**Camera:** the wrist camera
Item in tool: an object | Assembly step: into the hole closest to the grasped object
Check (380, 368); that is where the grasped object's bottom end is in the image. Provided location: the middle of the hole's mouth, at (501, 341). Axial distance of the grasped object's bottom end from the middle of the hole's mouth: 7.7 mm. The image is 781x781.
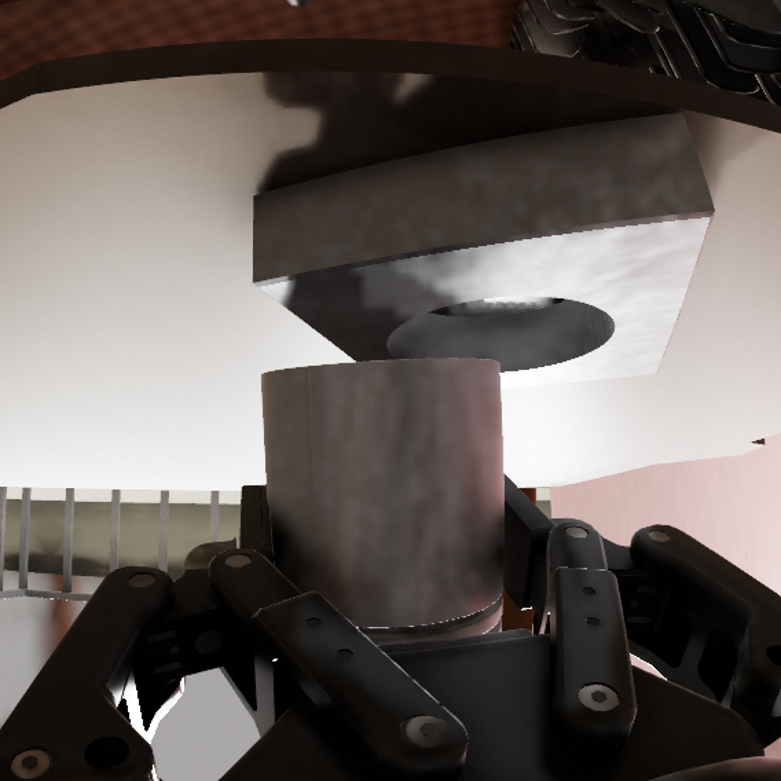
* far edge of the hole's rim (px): (494, 373)
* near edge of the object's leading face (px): (364, 361)
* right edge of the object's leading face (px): (499, 362)
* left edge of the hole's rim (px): (387, 348)
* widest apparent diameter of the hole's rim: 229 px
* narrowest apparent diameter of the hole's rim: 75 px
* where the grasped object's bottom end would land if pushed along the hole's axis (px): (378, 338)
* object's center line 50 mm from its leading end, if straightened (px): (383, 576)
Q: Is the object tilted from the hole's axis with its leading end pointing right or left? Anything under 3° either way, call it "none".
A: none
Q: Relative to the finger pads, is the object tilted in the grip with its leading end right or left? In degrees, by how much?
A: 0°
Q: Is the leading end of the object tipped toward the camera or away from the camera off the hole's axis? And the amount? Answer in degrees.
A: toward, 13°
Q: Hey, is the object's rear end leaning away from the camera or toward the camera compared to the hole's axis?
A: away
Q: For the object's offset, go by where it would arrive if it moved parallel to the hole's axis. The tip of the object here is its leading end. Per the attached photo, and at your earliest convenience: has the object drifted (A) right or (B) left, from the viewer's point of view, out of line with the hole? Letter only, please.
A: B
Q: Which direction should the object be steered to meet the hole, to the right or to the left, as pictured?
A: It should be steered to the right.
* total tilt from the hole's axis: 13°
